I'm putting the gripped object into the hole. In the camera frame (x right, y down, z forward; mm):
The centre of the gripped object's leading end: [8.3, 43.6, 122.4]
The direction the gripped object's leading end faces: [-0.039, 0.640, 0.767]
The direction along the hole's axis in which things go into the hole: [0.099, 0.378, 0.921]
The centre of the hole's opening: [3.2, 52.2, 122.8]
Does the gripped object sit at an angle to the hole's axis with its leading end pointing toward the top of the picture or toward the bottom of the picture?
down
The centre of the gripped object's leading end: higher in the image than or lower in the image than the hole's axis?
higher
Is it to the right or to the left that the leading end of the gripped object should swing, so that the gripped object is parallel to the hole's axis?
right
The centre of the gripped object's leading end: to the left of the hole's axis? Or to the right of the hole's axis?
right
